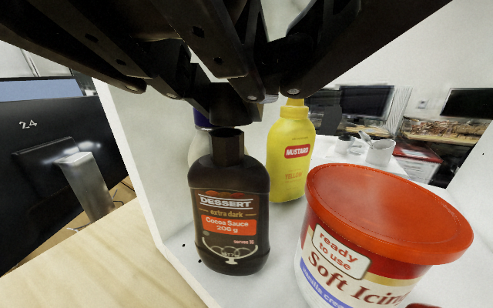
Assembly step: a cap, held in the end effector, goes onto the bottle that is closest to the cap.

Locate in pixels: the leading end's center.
(231, 121)

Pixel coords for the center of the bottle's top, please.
(226, 132)

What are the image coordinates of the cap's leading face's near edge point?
(232, 126)

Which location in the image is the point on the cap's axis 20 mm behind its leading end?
(230, 92)

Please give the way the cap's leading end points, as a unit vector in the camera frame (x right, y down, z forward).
[-0.02, 0.91, 0.40]

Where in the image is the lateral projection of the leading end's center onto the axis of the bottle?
(225, 123)

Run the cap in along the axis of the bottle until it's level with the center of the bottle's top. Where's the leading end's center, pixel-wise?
(231, 130)

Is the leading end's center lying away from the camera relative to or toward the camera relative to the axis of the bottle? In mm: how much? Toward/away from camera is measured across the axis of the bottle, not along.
Can't tell exactly from this view: probably between 2.0 mm away and 13.0 mm away. A closer look or another angle would help.
